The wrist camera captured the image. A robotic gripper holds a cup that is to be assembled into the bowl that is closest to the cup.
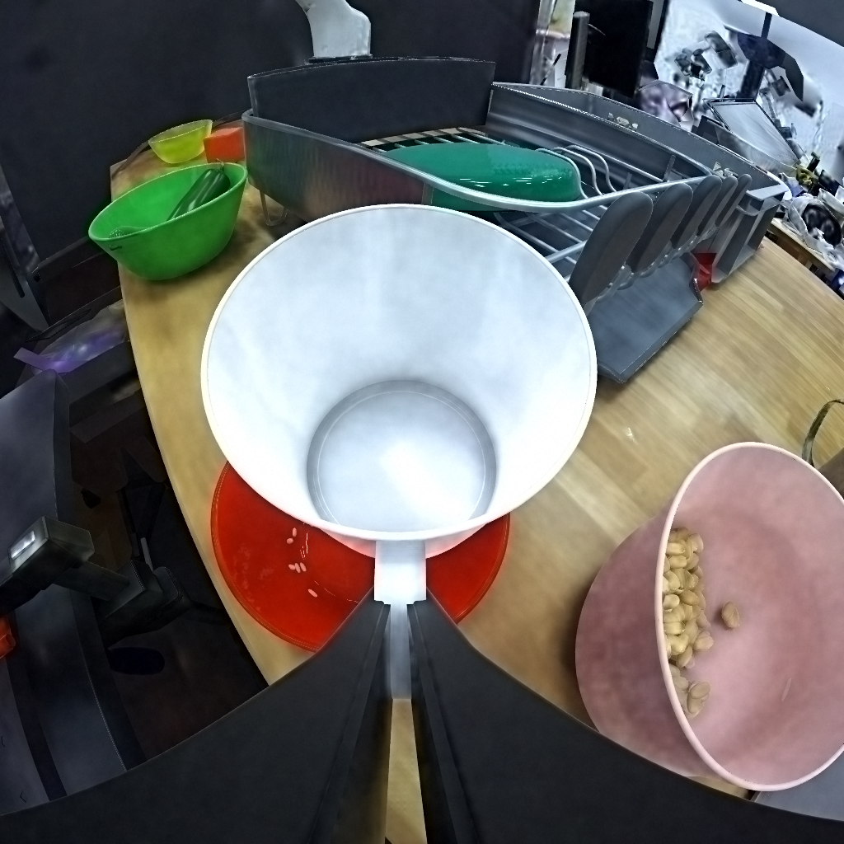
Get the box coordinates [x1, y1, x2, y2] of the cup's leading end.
[310, 384, 493, 558]
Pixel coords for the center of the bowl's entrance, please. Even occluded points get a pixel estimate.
[356, 503]
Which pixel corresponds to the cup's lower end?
[401, 466]
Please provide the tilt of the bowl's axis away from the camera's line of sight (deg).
26°
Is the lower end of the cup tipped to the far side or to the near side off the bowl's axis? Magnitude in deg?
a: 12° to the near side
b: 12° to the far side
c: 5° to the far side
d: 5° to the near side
b
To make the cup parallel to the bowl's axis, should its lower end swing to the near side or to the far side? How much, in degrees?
near side, 12°
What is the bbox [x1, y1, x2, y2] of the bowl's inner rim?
[219, 392, 501, 648]
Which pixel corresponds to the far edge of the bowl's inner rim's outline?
[349, 392]
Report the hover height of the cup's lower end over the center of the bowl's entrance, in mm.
9.3 mm
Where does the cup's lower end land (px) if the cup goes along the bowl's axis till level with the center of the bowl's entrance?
[401, 478]
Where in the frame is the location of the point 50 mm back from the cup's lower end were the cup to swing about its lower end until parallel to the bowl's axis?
[401, 367]
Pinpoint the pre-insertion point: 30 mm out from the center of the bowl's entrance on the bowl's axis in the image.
[346, 461]
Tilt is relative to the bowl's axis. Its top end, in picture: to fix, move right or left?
right
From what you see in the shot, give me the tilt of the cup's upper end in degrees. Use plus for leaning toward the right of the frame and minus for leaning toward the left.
-2°
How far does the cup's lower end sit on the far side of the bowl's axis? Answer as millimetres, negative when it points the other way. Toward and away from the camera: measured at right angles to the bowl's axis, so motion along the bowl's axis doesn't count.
8.4
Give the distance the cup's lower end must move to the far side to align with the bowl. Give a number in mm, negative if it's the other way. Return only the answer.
-8.4
